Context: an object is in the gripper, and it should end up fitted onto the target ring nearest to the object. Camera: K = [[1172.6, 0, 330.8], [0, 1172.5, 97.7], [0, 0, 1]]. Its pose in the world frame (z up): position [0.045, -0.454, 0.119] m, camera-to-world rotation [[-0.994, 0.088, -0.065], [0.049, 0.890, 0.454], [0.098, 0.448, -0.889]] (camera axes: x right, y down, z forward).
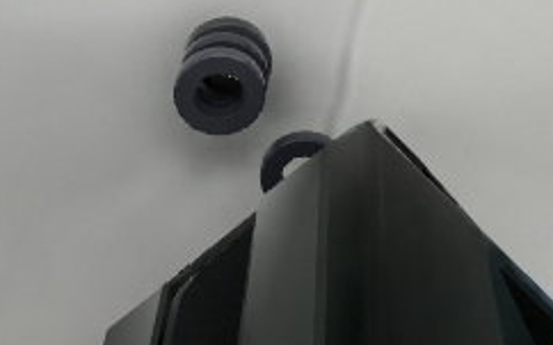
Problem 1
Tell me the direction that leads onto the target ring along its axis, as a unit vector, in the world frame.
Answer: [0.00, 0.00, -1.00]
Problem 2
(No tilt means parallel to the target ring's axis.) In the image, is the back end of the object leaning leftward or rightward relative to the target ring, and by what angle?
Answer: Leftward, 5.4°
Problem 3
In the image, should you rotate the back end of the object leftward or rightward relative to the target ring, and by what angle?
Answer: Rightward, 5.4°
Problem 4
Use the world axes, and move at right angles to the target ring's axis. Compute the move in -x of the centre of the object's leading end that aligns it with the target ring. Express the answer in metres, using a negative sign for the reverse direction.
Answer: -0.0083
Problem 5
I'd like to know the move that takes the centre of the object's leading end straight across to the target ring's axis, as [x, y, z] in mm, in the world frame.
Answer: [8.3, -8.4, 0.0]
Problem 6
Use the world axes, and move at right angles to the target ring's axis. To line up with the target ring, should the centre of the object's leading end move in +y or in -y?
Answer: -y
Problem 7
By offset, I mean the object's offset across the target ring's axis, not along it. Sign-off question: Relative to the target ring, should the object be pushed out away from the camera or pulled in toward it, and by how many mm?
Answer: In toward the camera, 8.4 mm
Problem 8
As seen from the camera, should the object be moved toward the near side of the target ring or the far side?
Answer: near
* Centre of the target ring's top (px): (219, 96)
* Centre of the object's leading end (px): (305, 169)
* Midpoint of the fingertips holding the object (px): (319, 182)
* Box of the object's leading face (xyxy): [260, 129, 351, 208]
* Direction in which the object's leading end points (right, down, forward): [0.00, -0.43, 0.90]
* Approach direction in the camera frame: [-0.10, -0.45, 0.89]
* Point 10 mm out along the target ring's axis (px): (221, 143)
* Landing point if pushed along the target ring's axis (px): (304, 159)
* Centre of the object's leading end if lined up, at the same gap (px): (220, 105)
